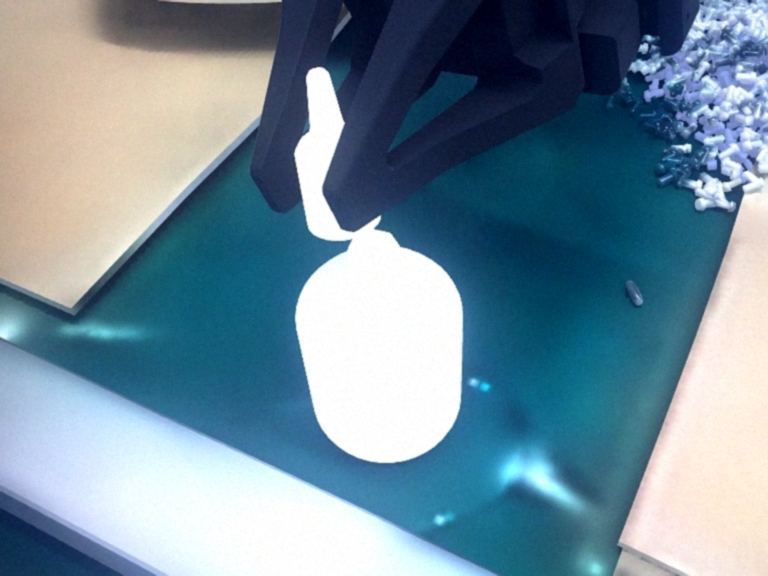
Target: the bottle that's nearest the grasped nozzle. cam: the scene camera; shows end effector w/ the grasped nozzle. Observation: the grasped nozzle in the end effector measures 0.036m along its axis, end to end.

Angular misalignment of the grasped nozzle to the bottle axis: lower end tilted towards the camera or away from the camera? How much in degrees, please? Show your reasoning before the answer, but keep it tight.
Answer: Lower end at (344, 218)
30 mm back along its center line: (323, 100)
If it were straight, that would be at (333, 119)
The difference has a component of 23.4 px away from the camera
At about 3.24 px/mm, that's 23.4 / 3.24 = 7.2 mm
Its back end leans asin(7.2 / 30) = 14° that way, so its lower end points towards the camera
So: 14° towards
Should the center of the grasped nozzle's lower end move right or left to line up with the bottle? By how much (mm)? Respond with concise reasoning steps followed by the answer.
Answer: Lower end at (344, 218), bottle at (373, 248)
Gap along the axis ≈ 18.3 mm
Pushed straight on, it lands at (350, 268)
Its miss has a component of 25.4 px left
Scale that way ≈ 4.04 px/mm
Offset = 25.4 / 4.04 = 6.3 mm
So: 6.3 mm right
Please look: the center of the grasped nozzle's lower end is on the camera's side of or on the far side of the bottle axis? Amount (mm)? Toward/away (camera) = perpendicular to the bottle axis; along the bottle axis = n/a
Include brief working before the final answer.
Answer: Lower end at (344, 218), bottle at (373, 248)
Gap along the axis ≈ 18.3 mm
Pushed straight on, it lands at (350, 268)
Its miss has a component of 17.9 px towards the camera
Scale that way ≈ 3.11 px/mm
Offset = 17.9 / 3.11 = 5.8 mm
So: 5.8 mm to the camera's side
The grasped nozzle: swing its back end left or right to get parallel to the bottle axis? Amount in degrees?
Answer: 3° right
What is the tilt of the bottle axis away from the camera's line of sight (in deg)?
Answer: 40
